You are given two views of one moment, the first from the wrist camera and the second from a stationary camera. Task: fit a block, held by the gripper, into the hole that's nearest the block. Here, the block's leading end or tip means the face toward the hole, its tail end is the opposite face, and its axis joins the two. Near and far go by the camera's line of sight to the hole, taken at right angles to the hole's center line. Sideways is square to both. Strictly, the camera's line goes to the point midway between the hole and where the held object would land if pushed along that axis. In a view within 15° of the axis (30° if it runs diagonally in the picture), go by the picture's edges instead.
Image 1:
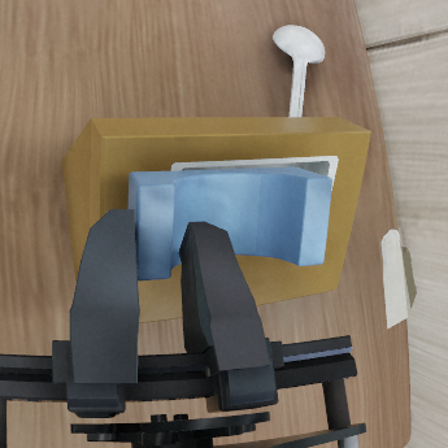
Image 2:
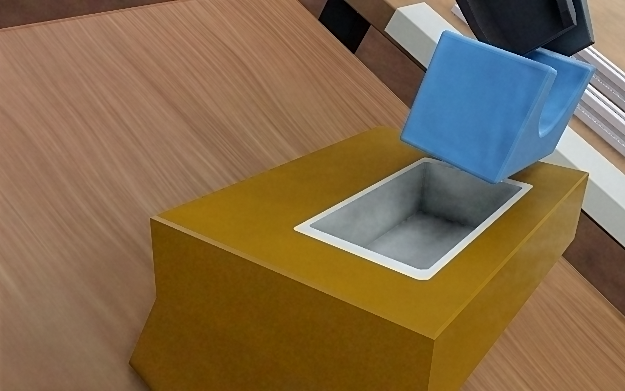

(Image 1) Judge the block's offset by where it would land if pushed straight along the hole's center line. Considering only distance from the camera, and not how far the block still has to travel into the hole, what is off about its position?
It is too close to the camera

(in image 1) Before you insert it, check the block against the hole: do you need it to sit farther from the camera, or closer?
Farther

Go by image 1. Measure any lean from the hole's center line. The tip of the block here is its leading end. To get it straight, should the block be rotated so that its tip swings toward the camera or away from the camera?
Toward the camera

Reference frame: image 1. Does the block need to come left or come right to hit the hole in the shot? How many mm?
Right, 12.4 mm

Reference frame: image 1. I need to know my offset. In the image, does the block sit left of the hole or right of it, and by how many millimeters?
Left of it, 12.4 mm

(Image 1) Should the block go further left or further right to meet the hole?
right
